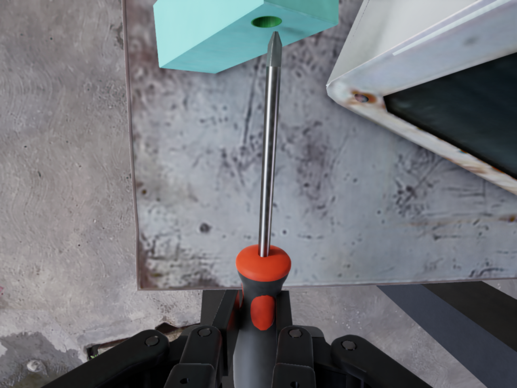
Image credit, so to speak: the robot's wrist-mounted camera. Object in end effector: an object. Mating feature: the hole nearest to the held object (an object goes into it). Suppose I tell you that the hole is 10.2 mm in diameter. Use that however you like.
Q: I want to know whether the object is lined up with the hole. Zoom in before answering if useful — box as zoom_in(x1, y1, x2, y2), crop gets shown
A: zoom_in(220, 10, 320, 110)
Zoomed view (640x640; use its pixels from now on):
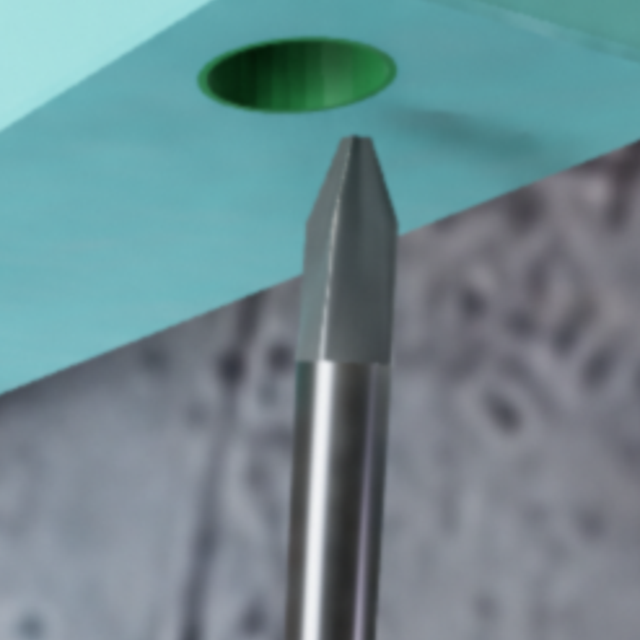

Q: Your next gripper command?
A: Tilt the object's back end 5° to the right and 11° toward the viewer, pivoting on its leading end. Shift the object 3 mm to the left and 3 mm toward the viewer. Then push it straight in.

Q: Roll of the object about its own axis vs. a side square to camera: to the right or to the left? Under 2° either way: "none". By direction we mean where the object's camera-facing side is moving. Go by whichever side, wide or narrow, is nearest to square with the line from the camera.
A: Right
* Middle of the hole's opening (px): (297, 77)
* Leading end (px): (356, 137)
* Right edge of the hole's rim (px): (388, 71)
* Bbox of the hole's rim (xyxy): [207, 40, 387, 110]
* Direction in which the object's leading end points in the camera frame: [0.04, -0.93, -0.38]
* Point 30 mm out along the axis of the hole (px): (314, 633)
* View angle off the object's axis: 83°
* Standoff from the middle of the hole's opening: 2 mm
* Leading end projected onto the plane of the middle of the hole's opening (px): (355, 93)
